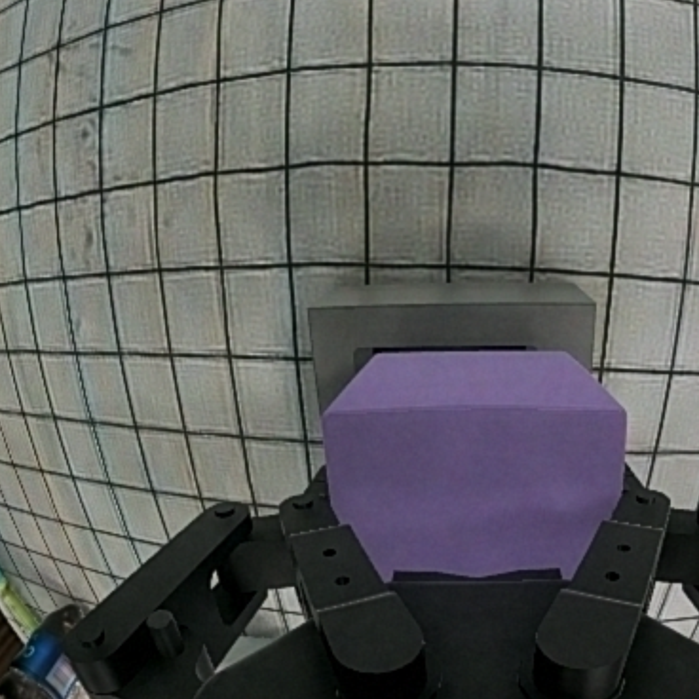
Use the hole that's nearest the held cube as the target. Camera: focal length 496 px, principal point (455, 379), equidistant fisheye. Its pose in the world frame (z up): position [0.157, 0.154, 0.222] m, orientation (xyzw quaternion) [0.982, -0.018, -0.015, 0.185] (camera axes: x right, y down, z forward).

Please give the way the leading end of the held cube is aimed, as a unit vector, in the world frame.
[0.00, -0.12, -0.99]
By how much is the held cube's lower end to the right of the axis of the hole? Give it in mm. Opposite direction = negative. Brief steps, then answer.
Leading end at (473, 442), hole at (447, 429)
Gap along the axis ≈ 17.7 mm
Pushed straight in, it lands at (473, 421)
Its miss has a component of 25.7 px to the right
Scale that way ≈ 2.49 px/mm
Offset = 25.7 / 2.49 = 10.3 mm
Final answer: +10.3
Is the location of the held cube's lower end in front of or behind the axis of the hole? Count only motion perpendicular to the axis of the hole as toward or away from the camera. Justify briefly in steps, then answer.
Leading end at (473, 442), hole at (447, 429)
Gap along the axis ≈ 17.7 mm
Pushed straight in, it lands at (473, 421)
Its miss has a component of 8.8 px toward the viewer
Scale that way ≈ 2.22 px/mm
Offset = 8.8 / 2.22 = 4.0 mm
Final answer: in front
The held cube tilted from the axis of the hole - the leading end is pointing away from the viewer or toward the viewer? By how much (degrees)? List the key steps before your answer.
Leading end at (473, 442)
50 mm back along its center line: (475, 508)
If it were straight, that would be at (475, 527)
The difference has a component of 17.7 px toward the viewer
At about 2.84 px/mm, that's 17.7 / 2.84 = 6.2 mm
Its back end leans asin(6.2 / 50) = 7° that way, so its leading end points away from the viewer
Final answer: 7° away
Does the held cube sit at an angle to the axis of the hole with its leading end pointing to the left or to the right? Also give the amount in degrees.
0°
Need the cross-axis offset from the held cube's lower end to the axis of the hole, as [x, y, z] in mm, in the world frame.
[-10.6, -3.2, 0.0]
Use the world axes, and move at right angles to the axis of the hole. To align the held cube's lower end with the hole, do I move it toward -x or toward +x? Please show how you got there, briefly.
Move to the right ≈ -10.3 mm, along [1.00, -0.07, 0.00]
Move away from the viewer ≈ 3.9 mm, along [-0.07, -1.00, 0.00]
x: -10.3 × 1.0 + 3.9 × -0.07 = -10.6 mm
Final answer: -x
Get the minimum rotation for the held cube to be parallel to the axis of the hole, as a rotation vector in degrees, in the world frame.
[7, 0, 0]
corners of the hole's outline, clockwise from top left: (352, 347), (539, 345), (531, 499), (369, 499)
